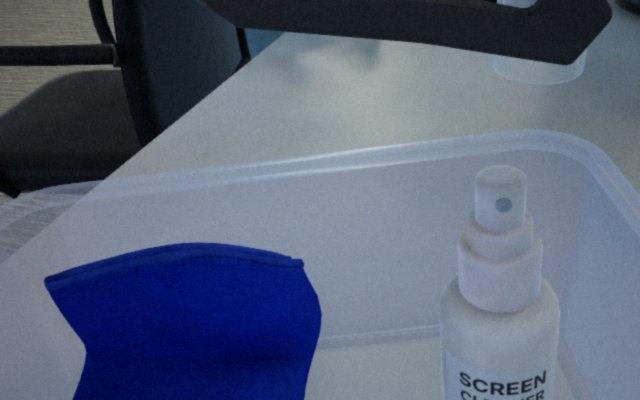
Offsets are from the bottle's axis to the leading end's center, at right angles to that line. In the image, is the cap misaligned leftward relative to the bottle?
No
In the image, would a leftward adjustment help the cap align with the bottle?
Yes
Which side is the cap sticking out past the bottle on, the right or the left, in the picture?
right
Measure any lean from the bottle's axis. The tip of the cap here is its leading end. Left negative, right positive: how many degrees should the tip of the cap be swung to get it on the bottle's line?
4.1°
